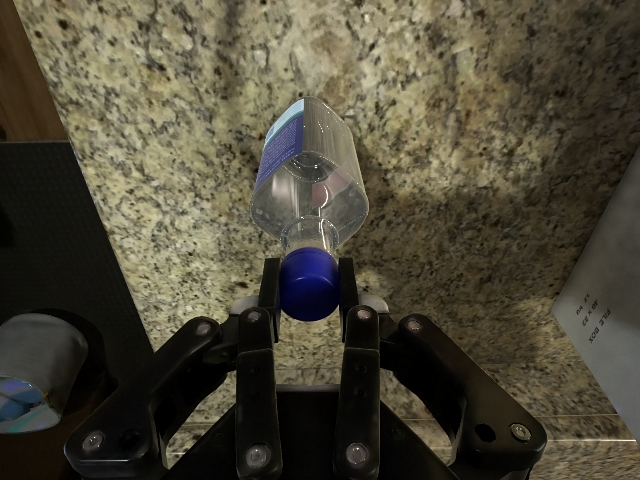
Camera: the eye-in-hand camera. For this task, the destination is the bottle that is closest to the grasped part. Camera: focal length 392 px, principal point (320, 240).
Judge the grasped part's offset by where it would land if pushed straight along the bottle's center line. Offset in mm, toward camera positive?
-2 mm
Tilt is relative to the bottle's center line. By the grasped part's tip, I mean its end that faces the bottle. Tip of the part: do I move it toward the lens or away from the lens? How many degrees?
Toward the lens, 5°
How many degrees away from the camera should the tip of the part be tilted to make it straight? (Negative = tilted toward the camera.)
-5°
